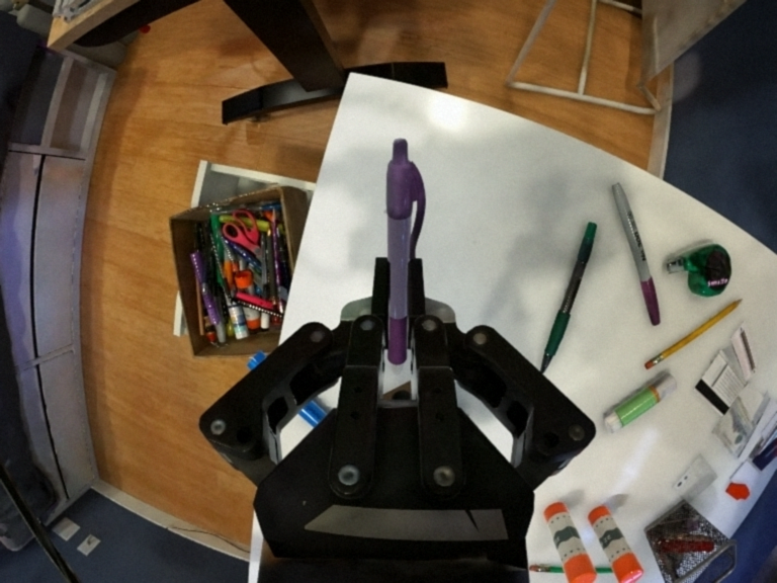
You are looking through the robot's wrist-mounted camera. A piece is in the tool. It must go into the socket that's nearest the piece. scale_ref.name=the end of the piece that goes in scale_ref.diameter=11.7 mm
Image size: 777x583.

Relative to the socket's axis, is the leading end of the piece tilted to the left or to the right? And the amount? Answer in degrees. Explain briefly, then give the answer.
Leading end at (396,372)
50 mm back along its center line: (397,316)
If it were straight, that would be at (387,308)
The difference has a component of 9.1 px to the right
At about 1.9 px/mm, that's 9.1 / 1.9 = 4.8 mm
Its back end leans asin(4.8 / 50) = 6° that way, so its leading end points to the left
So: left, 6°

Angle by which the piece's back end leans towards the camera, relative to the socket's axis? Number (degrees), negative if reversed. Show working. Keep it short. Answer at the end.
Leading end at (396,372)
50 mm back along its center line: (397,316)
If it were straight, that would be at (387,308)
The difference has a component of 7.8 px nearer to the camera
At about 1.16 px/mm, that's 7.8 / 1.16 = 6.7 mm
Its back end leans asin(6.7 / 50) = 8° that way, so its leading end points further from the camera
So: 8

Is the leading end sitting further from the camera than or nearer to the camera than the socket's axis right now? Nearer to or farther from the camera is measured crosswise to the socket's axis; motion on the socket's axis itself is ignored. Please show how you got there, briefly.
Leading end at (396,372), socket at (401,397)
Gap along the axis ≈ 28.5 mm
Pushed straight in, it lands at (400,400)
Its miss has a component of 3.0 px nearer to the camera
Scale that way ≈ 1.14 px/mm
Offset = 3.0 / 1.14 = 2.6 mm
So: nearer

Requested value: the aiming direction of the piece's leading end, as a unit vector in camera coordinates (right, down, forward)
[0.01, 0.75, 0.67]

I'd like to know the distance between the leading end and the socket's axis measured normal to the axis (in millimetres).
2.7 mm
